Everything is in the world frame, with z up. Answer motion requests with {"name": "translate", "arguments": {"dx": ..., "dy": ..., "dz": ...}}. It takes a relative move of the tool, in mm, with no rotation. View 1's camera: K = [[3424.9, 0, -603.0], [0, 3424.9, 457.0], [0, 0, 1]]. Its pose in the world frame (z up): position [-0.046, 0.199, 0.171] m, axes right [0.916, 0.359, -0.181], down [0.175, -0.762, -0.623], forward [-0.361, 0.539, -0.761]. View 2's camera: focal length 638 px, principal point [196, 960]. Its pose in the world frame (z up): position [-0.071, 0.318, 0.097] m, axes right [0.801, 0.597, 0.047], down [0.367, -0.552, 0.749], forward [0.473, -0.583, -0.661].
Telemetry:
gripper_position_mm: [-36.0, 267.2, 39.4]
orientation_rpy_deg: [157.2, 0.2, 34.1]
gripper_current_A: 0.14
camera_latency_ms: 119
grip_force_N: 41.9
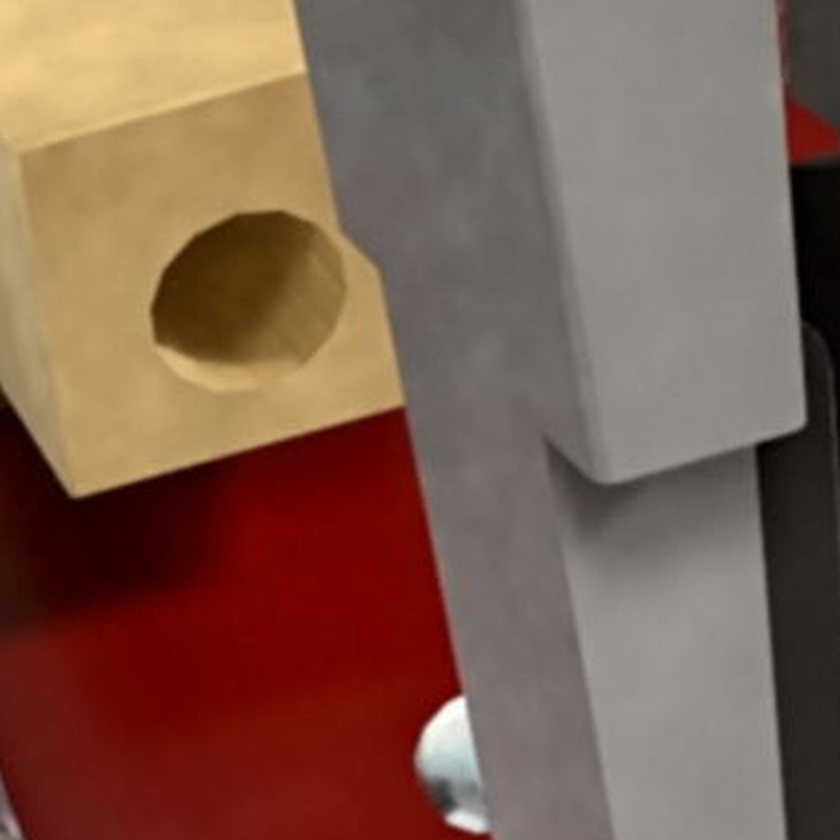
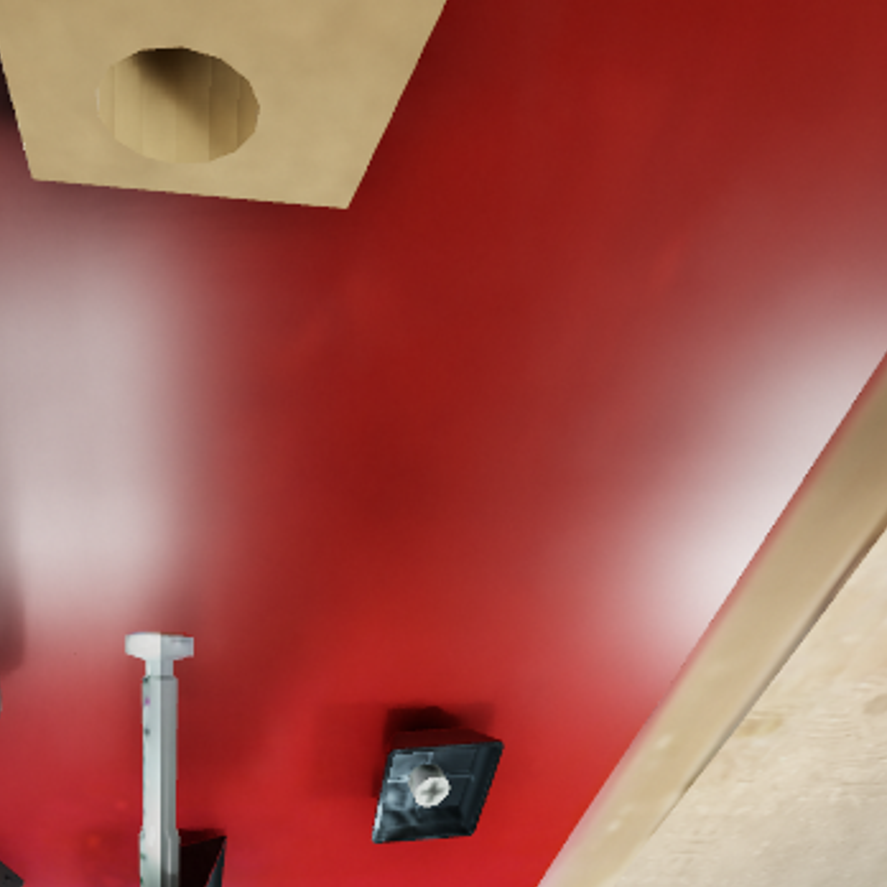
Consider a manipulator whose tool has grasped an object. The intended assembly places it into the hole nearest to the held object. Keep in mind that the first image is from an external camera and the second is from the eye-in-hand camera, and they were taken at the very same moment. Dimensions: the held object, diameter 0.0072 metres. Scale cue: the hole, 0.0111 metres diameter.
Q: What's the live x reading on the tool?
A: -36.0 mm
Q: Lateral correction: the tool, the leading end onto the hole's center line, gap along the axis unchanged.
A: {"name": "translate", "arguments": {"dx": -1.1, "dy": 3.0, "dz": 8.3}}
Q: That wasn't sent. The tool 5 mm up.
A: {"name": "translate", "arguments": {"dx": 0.0, "dy": 0.0, "dz": 5.0}}
